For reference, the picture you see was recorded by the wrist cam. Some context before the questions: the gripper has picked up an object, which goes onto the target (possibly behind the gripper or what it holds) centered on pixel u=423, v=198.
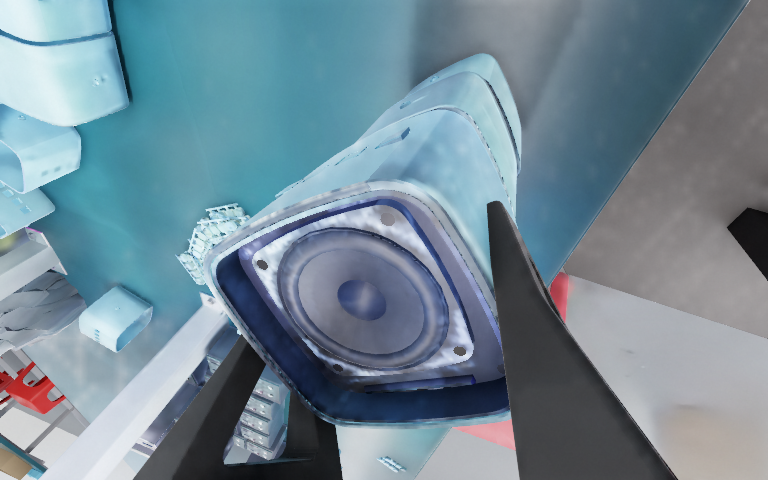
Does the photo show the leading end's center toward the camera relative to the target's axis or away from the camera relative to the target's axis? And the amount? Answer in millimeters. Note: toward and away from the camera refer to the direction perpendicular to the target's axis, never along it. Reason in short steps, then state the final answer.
Leading end at (412, 220), target at (423, 198)
Gap along the axis ≈ 31.6 mm
Pushed straight on, it lands at (428, 184)
Its miss has a component of 15.0 px toward the camera
Scale that way ≈ 1.82 px/mm
Offset = 15.0 / 1.82 = 8.2 mm
=> Toward, 8.2 mm

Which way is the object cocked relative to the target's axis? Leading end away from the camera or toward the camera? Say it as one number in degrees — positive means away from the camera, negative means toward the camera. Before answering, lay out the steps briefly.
Leading end at (412, 220)
50 mm back along its center line: (373, 301)
If it were straight, that would be at (372, 313)
The difference has a component of 11.0 px toward the camera
At about 2.17 px/mm, that's 11.0 / 2.17 = 5.1 mm
Its rear end leans asin(5.1 / 50) = 6° that way, so its leading end points away from the camera
=> 6
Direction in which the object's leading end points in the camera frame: [0.29, -0.50, 0.81]
